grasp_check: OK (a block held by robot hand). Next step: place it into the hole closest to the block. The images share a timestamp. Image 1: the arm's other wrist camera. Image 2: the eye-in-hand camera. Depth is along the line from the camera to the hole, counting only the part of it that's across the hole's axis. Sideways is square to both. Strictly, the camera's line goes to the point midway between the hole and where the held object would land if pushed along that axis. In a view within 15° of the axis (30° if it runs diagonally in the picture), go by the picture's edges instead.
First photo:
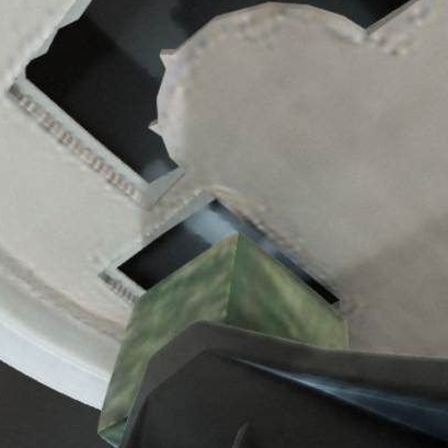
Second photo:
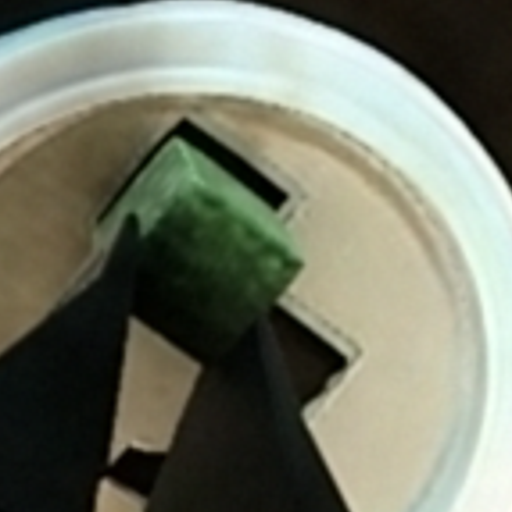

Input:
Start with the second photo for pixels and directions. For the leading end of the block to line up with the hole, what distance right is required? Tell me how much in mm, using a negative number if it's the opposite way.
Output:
5.0
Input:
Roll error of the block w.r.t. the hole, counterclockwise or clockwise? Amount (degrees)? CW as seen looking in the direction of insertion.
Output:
2.2° clockwise
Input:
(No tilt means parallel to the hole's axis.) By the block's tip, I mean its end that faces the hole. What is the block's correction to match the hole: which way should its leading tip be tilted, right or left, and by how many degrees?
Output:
Left, 1.8 degrees
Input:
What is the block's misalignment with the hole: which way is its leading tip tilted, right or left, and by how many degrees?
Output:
Right, 1.8 degrees
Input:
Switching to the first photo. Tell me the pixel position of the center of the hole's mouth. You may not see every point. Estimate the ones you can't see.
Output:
(217, 290)
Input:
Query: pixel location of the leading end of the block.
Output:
(239, 307)
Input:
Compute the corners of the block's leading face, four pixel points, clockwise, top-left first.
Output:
(132, 297), (239, 224), (350, 317), (239, 374)
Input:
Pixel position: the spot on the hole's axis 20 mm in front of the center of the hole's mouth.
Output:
(198, 375)
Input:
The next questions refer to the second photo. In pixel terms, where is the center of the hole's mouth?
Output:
(202, 208)
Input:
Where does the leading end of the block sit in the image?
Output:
(183, 221)
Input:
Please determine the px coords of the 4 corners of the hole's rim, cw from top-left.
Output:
(184, 103), (309, 192), (218, 309), (92, 224)
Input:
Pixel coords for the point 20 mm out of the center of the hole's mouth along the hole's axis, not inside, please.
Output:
(220, 243)
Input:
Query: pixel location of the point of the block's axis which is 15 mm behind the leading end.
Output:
(193, 248)
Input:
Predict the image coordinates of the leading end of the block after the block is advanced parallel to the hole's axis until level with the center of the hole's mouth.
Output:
(180, 214)
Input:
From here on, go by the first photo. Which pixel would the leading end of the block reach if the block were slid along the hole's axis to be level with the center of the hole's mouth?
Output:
(242, 291)
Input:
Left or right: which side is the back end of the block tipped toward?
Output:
Right
